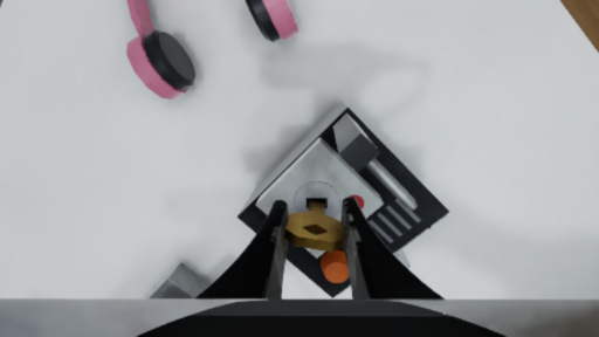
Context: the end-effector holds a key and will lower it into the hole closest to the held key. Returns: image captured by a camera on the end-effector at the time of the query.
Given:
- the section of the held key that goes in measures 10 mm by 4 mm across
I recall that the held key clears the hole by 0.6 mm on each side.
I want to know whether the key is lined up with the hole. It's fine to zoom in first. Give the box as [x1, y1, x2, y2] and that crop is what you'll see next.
[260, 150, 380, 270]
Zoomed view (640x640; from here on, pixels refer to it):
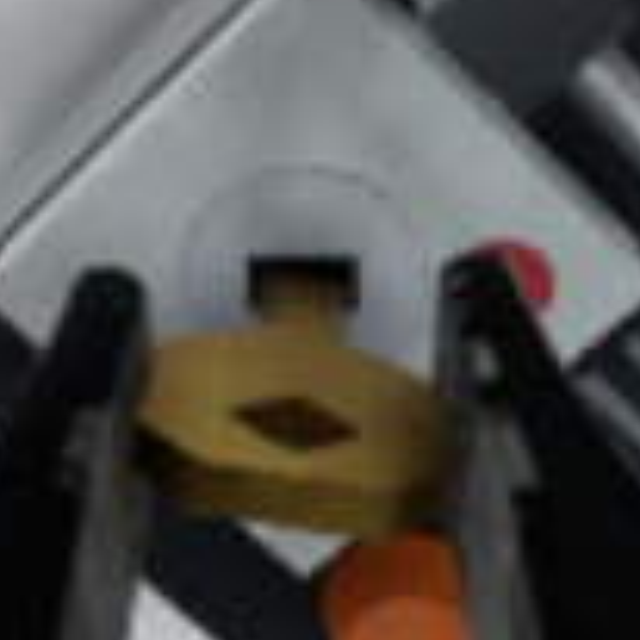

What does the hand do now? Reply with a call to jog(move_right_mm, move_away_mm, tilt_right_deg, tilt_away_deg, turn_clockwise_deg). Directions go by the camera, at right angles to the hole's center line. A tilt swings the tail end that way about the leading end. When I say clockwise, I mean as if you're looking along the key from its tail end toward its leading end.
jog(-0.1, 0.0, 1, 6, -10)

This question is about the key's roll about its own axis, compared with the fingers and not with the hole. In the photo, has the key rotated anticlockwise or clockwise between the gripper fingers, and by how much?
It has rotated 10° clockwise between the fingers.

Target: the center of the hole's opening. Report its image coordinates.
[302, 284]

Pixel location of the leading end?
[302, 285]

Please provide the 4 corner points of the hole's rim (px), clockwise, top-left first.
[251, 261], [352, 261], [353, 306], [253, 306]

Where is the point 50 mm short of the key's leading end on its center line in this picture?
[288, 479]

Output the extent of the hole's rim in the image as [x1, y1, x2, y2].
[251, 261, 353, 306]

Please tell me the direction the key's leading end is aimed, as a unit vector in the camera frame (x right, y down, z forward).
[0.09, -0.21, 0.97]

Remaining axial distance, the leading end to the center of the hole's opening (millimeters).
0.4 mm

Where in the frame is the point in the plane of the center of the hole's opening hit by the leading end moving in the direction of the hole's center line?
[302, 284]
